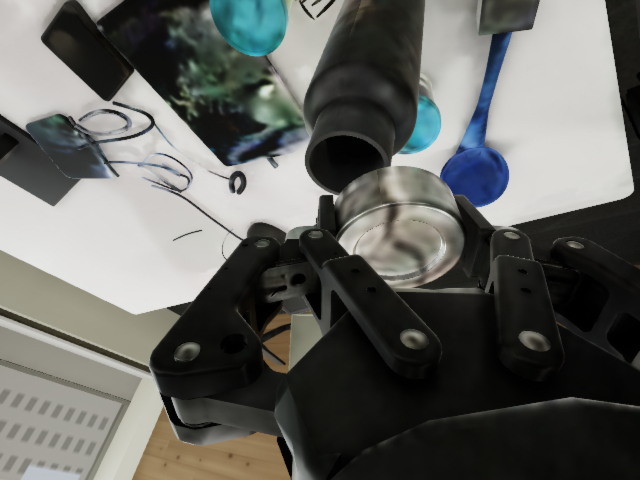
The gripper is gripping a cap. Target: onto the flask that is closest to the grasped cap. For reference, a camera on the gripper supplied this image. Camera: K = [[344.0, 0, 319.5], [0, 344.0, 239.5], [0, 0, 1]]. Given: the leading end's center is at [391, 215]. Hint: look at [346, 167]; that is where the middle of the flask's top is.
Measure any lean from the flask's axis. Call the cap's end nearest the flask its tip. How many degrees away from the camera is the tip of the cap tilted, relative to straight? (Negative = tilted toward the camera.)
8°
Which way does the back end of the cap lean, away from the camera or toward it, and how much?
Toward the camera, 8 degrees.
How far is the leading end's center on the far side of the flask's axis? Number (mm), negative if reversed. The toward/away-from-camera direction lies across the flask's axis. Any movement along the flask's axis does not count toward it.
-7.9
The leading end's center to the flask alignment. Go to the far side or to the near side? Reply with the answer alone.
far side
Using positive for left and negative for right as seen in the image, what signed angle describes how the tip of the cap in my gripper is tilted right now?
11°
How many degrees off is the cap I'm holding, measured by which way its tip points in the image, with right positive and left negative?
-11°
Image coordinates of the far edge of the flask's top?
[343, 197]
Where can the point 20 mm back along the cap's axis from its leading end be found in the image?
[397, 247]
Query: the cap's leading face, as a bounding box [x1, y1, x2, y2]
[331, 164, 453, 254]
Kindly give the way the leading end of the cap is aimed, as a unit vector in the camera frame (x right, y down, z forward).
[0.01, -0.73, 0.69]
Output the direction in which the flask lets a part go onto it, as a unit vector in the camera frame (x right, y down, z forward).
[0.20, -0.79, 0.57]
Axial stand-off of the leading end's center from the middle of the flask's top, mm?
36.6 mm
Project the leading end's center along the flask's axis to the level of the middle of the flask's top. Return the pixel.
[397, 163]
